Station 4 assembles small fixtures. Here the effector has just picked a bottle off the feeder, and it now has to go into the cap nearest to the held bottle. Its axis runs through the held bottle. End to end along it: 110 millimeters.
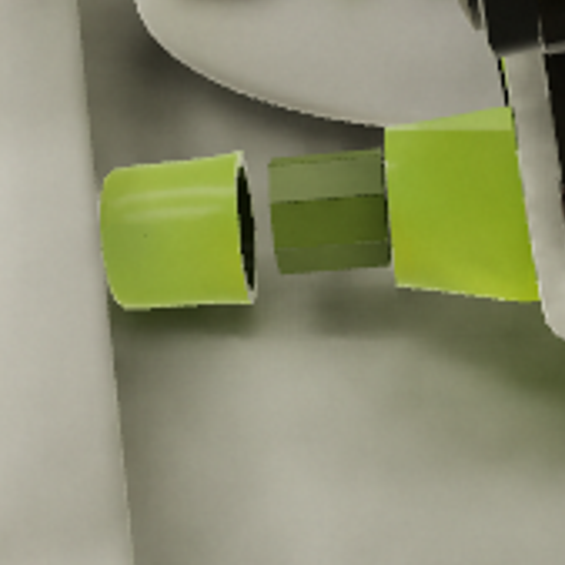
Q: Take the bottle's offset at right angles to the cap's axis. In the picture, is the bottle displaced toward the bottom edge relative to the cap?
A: No

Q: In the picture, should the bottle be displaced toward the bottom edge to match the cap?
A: Yes
